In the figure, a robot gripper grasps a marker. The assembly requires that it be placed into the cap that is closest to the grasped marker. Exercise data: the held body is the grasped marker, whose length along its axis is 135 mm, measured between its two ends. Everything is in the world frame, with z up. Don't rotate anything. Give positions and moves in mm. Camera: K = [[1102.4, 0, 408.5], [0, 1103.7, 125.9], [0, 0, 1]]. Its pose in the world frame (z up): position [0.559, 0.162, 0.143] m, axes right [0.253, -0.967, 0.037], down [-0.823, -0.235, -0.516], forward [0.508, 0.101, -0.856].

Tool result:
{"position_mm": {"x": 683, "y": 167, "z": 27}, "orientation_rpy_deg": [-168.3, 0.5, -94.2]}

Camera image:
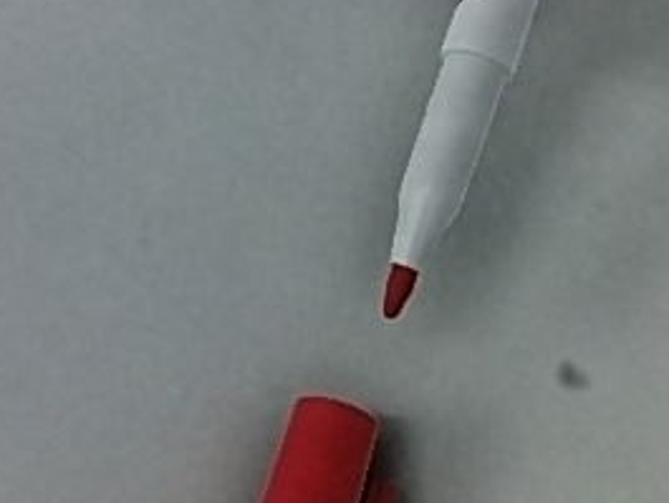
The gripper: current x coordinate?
683
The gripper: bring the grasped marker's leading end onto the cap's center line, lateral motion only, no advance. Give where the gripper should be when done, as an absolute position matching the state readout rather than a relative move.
{"x": 683, "y": 171, "z": 19}
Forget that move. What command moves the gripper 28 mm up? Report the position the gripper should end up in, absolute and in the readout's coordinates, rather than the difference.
{"x": 683, "y": 167, "z": 55}
